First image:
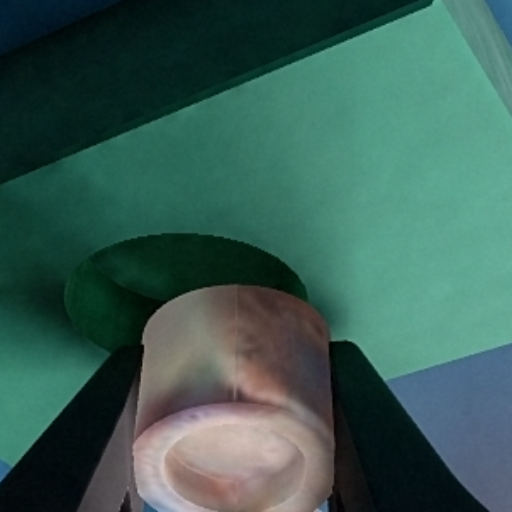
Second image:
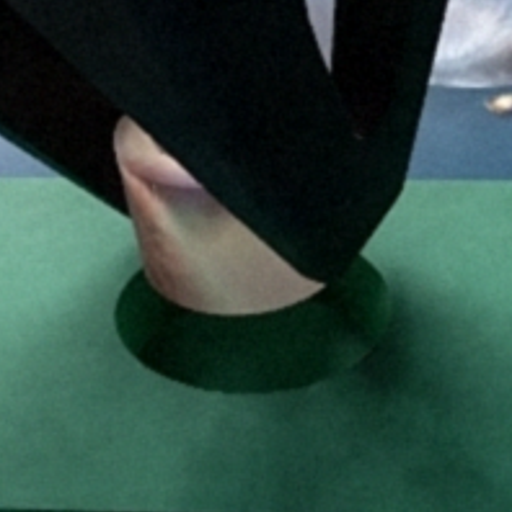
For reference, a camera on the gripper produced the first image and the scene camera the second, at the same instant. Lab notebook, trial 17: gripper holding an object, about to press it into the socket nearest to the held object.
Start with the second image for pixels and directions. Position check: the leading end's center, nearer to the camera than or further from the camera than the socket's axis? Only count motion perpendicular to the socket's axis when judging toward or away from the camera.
Further
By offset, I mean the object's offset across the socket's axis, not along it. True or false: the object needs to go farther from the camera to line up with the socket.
False
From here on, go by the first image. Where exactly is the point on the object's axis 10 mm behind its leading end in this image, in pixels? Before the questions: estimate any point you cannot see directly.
[234, 426]
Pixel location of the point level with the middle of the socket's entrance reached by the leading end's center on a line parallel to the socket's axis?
[237, 336]
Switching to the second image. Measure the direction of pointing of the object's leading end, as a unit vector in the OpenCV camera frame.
[0.08, 0.72, 0.69]
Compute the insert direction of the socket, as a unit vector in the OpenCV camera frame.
[0.03, 0.77, 0.64]
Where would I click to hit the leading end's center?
[245, 248]
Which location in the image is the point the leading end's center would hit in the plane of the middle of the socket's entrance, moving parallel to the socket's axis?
[245, 257]
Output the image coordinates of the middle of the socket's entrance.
[255, 300]
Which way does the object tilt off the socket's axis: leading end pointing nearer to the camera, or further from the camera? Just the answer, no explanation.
Further
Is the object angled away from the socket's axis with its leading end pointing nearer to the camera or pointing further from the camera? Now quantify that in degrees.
4° further
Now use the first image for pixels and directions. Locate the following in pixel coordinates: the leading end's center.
[237, 345]
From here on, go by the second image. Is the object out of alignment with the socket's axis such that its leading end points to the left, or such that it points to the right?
Right
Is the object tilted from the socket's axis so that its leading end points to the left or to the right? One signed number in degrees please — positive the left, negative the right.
-4
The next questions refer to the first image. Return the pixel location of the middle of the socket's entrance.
[187, 307]
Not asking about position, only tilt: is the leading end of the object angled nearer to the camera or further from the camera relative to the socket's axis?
Further
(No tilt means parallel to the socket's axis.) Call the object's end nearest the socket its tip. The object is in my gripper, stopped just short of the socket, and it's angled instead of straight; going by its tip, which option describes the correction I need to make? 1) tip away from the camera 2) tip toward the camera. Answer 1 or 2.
2
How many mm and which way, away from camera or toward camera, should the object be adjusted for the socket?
5.6 mm toward the camera.
